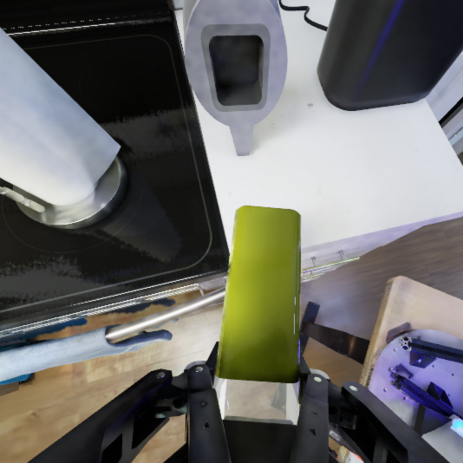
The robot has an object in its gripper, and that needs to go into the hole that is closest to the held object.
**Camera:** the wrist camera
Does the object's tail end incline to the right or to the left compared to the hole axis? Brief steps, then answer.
Leading end at (266, 224)
50 mm back along its center line: (263, 273)
If it were straight, that would be at (273, 273)
The difference has a component of 10.3 px to the left
At about 1.1 px/mm, that's 10.3 / 1.1 = 9.4 mm
Its tail end leans asin(9.4 / 50) = 11° that way, so its leading end points to the right
Answer: Left
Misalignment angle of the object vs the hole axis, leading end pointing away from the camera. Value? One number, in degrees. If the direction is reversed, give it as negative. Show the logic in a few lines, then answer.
If it were straight, the object would be seen about 62° from end-on
It's seen about 58° from end-on
Its tail end leans 62 - 58 = 4° nearer to the camera, so its leading end points further from the camera
Answer: 4
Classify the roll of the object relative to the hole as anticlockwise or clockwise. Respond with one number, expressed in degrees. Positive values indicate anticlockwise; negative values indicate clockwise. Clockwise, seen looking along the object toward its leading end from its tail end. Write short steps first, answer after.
Across its leading end, its midline runs from (239, 222) to (294, 226)
Matched to the hole, that would run from (239, 222) to (294, 226)
So it's rolled about 0°
Answer: 0
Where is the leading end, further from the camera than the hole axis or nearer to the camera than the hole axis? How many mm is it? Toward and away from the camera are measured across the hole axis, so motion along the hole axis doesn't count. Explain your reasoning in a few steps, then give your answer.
Leading end at (266, 224), hole at (238, 75)
Gap along the axis ≈ 204.0 mm
Pushed straight in, it lands at (245, 70)
Its miss has a component of 3.7 px nearer to the camera
Scale that way ≈ 1.15 px/mm
Offset = 3.7 / 1.15 = 3.2 mm
Answer: 3.2 mm nearer
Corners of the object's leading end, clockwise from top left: (236, 203), (301, 209), (288, 239), (241, 235)
